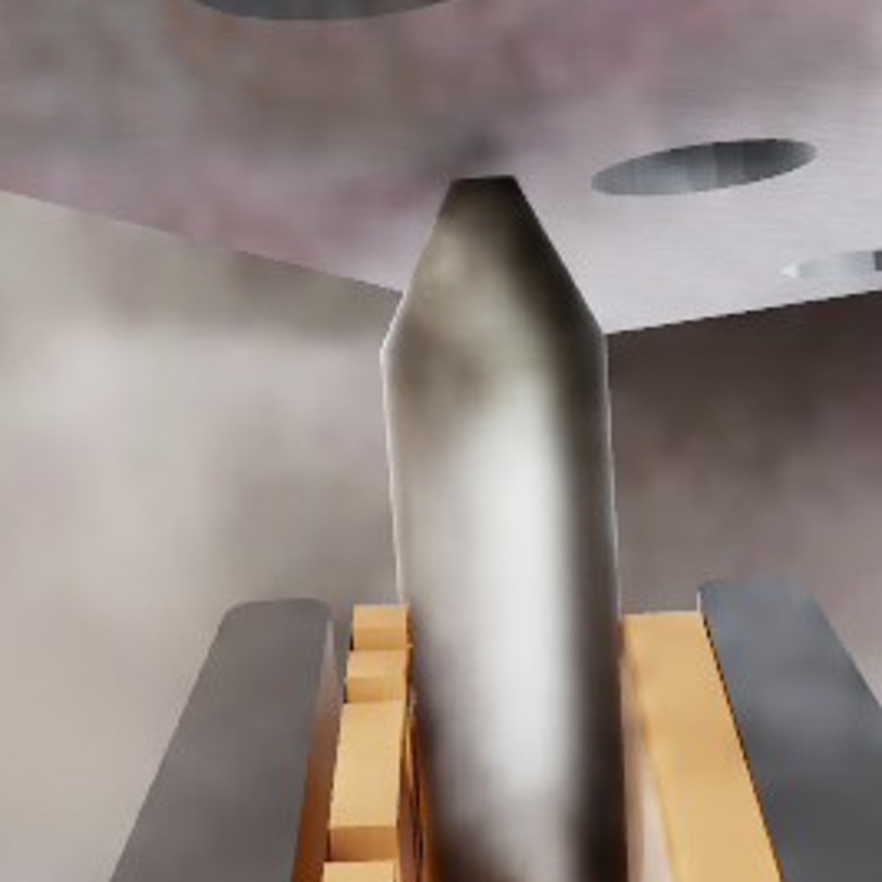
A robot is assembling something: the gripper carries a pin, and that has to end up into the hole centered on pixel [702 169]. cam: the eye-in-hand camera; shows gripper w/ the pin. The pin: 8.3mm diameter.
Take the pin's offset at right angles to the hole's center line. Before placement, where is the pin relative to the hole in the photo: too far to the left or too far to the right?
It's too far to the left.

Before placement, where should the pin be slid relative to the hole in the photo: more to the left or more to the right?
It should be slid more to the right.

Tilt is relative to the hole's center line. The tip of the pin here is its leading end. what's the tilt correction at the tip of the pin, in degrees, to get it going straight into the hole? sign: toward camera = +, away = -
-9°

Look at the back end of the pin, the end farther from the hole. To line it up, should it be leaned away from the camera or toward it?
Toward it

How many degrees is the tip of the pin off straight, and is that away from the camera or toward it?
9°, toward the camera

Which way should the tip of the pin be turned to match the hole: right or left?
Left

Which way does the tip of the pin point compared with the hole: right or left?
Right

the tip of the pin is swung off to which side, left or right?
right

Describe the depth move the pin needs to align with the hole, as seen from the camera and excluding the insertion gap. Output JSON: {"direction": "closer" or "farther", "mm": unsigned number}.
{"direction": "farther", "mm": 7.7}
